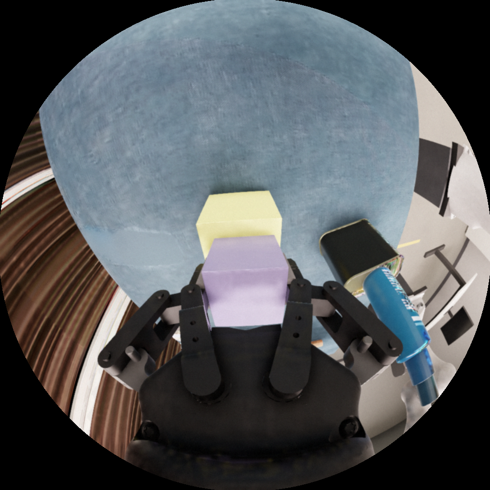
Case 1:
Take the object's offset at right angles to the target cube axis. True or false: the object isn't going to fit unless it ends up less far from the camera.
True
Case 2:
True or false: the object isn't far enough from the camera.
False
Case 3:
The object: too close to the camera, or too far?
Too far
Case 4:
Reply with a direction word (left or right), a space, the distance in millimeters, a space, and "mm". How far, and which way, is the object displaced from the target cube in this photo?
right 3.6 mm
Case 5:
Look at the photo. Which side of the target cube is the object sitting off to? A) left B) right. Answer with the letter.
B
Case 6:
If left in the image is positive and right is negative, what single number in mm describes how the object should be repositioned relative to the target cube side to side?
+3.6 mm
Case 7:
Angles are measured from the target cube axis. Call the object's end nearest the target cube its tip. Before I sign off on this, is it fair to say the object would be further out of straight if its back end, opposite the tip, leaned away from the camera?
No
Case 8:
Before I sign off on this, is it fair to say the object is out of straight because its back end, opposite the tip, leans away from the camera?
No
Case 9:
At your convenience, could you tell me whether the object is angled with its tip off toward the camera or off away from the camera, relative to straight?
Away
